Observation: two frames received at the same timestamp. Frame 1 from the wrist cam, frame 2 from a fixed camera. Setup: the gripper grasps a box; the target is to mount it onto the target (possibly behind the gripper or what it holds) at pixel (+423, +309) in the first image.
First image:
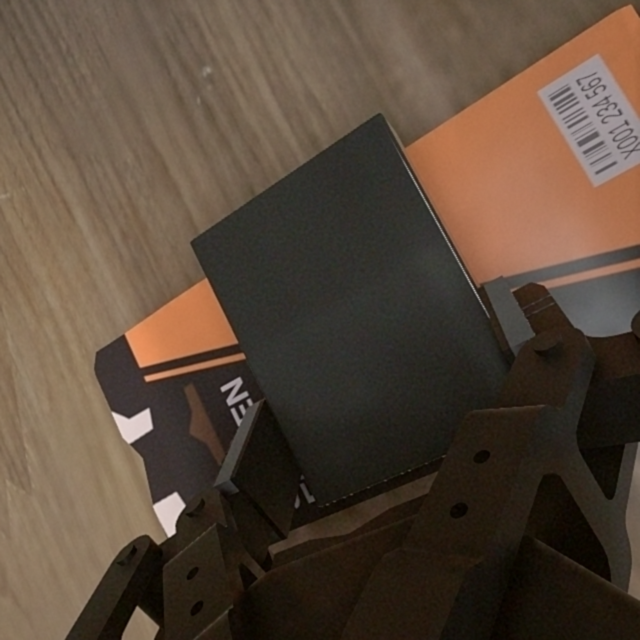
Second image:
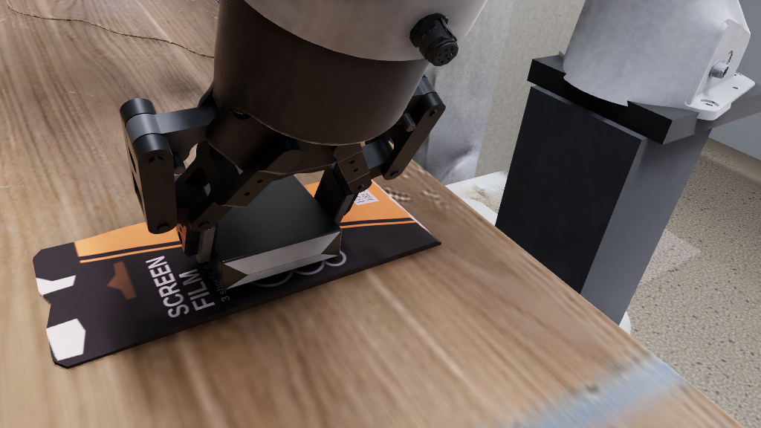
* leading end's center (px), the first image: [365, 315]
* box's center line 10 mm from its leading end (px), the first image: [356, 316]
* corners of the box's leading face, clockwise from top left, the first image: [219, 245], [394, 129], [542, 399], [338, 486]
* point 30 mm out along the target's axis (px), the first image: [402, 312]
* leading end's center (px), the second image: [254, 227]
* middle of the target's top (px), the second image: [283, 232]
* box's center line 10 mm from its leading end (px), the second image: [253, 214]
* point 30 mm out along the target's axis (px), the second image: [283, 189]
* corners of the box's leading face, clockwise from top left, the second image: [174, 201], [277, 180], [340, 256], [223, 291]
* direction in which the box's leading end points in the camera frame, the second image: [-0.11, 0.82, 0.57]
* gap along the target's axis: 0.4 cm
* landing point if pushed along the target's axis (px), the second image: [254, 232]
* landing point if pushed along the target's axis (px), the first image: [368, 314]

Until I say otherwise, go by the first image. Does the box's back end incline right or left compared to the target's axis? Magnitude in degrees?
1° right

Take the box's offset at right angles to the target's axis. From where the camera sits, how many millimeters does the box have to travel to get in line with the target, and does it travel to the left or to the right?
17 mm, to the right

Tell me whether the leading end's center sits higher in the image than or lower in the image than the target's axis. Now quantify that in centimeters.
0.2 cm lower

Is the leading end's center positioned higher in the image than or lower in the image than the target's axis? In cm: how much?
0.2 cm lower
